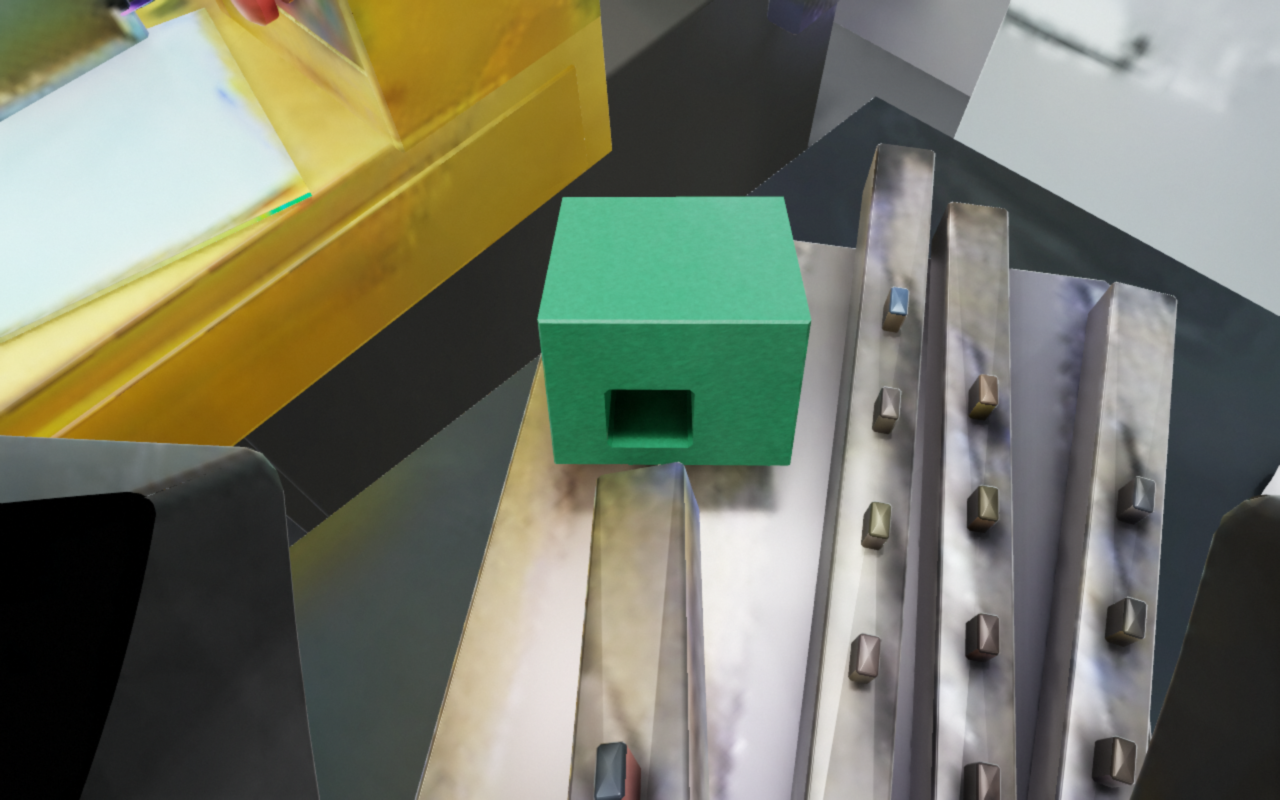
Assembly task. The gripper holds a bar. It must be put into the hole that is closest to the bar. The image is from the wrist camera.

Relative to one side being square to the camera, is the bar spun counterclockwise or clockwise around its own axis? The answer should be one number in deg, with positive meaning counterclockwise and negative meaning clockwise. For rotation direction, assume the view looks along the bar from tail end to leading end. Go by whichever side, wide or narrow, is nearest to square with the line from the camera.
16
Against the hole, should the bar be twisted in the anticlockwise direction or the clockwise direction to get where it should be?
clockwise
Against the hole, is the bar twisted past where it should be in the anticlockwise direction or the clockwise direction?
anticlockwise
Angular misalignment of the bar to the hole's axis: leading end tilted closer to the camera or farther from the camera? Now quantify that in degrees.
Closer, 1°
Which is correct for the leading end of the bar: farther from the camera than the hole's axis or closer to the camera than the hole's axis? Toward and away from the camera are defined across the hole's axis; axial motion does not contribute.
Farther
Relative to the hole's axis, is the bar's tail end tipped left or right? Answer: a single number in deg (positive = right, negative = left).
0
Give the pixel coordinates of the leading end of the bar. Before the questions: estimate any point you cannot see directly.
(648, 491)
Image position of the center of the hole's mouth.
(649, 419)
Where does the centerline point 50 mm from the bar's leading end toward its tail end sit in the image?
(642, 726)
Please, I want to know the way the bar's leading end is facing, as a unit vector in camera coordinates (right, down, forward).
[0.03, -0.67, 0.75]
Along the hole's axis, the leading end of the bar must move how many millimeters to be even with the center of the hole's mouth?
17.0 mm
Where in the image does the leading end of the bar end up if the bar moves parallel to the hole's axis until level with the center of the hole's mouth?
(650, 434)
